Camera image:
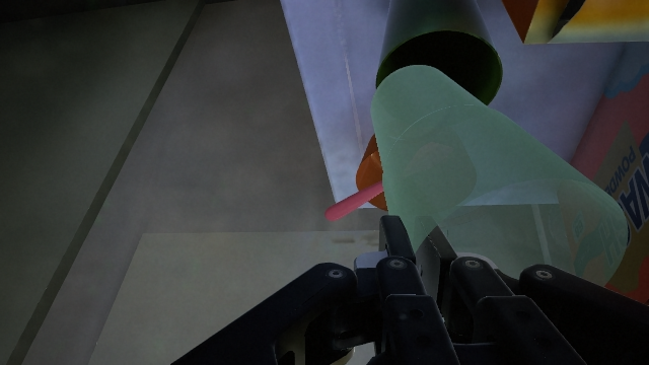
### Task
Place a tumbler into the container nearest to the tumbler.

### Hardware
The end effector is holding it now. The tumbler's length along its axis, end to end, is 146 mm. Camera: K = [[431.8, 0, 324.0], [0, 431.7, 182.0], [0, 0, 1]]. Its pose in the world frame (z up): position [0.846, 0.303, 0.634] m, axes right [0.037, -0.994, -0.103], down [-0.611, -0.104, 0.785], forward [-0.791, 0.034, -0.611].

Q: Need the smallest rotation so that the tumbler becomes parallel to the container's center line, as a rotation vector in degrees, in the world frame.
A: [-10, -19, 0]

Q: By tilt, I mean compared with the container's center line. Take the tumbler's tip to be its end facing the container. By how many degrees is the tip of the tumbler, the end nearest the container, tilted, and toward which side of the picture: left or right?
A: 14.3° to the left

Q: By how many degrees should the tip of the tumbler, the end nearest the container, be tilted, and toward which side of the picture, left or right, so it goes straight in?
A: 14.3° to the right

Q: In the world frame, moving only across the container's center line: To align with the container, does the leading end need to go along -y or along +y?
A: -y

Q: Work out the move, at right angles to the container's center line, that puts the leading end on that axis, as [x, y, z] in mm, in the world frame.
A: [8.9, -14.7, 0.0]

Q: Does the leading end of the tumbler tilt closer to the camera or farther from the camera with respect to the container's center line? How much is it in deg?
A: Farther, 16.0°

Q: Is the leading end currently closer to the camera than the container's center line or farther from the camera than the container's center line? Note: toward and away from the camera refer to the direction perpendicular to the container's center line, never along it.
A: Farther

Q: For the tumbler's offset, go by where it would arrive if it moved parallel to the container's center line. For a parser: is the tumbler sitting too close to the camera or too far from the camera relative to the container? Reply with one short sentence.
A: It is too far from the camera.

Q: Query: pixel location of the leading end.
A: [411, 104]

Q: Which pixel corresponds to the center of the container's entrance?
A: [437, 83]

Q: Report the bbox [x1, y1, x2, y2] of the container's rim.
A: [377, 30, 500, 126]

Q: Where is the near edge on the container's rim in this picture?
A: [435, 31]

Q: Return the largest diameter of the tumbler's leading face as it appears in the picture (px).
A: 86 px

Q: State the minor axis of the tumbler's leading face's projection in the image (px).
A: 73 px

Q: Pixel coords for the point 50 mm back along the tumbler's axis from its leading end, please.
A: [435, 142]

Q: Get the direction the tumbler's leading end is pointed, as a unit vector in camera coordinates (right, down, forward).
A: [-0.08, -0.55, 0.83]

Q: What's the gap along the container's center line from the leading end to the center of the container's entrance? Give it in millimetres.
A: 12.0 mm

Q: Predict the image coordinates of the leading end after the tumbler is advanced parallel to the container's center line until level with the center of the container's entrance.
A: [411, 92]

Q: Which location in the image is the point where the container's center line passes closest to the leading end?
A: [438, 96]

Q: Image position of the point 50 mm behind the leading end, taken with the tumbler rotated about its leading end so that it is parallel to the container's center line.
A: [413, 164]
